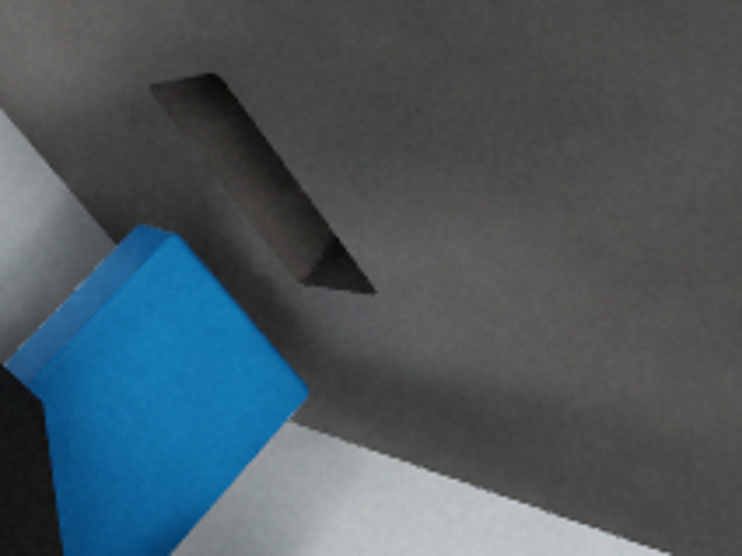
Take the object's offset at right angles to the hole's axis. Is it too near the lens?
No
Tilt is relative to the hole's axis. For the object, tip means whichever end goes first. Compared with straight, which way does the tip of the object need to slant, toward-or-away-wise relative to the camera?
Away from the camera
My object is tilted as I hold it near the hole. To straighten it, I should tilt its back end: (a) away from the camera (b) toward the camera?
b
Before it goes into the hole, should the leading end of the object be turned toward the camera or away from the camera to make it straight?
away
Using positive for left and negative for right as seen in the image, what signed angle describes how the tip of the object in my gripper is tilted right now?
-4°
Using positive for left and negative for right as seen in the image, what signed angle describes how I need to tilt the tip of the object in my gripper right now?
4°
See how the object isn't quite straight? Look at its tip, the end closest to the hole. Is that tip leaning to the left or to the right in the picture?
Right
